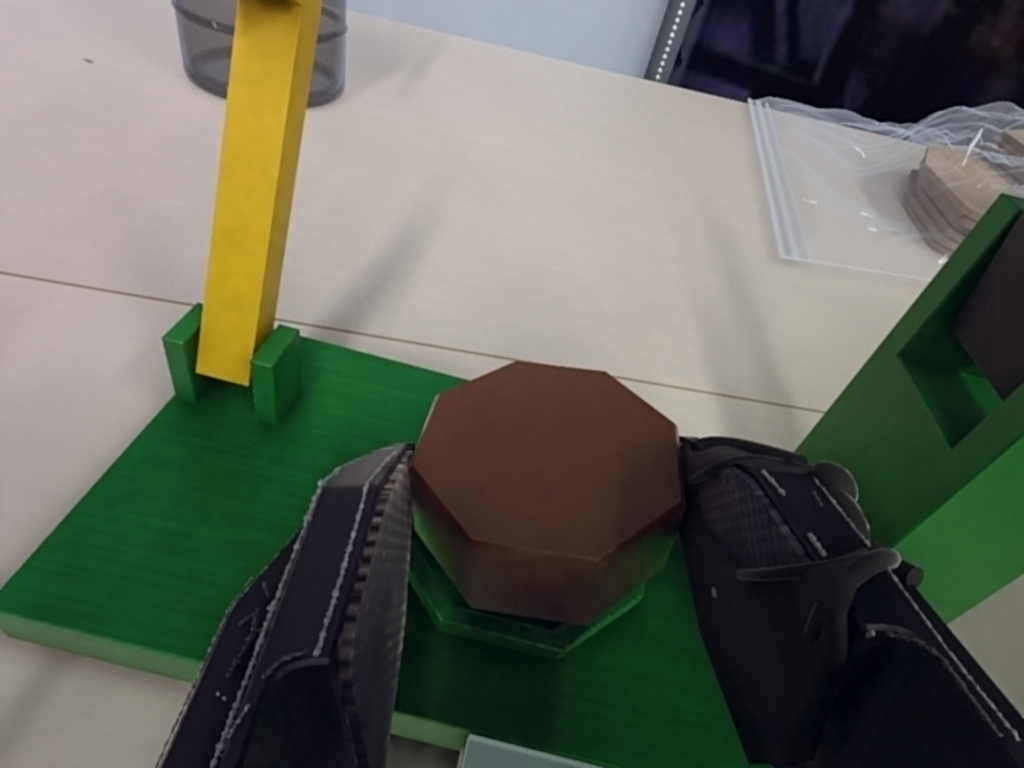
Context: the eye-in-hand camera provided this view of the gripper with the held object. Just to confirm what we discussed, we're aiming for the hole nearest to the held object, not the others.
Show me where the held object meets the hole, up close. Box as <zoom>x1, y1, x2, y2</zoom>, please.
<zoom>170, 218, 720, 768</zoom>
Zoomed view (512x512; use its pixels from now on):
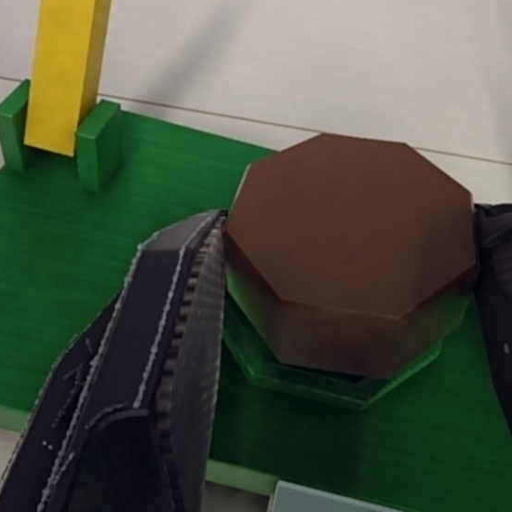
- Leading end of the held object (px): (347,271)
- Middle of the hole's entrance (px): (328,276)
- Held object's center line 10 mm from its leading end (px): (350,238)
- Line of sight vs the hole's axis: 37°
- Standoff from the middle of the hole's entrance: 14.2 mm
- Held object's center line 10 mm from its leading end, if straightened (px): (359,241)
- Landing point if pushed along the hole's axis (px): (331,309)
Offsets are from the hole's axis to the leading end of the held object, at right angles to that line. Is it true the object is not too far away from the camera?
Yes
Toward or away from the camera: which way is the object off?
Toward the camera
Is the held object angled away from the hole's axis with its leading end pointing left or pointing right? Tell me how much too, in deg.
Right, 10°
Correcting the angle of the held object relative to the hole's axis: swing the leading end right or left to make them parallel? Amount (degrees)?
Left, 10°
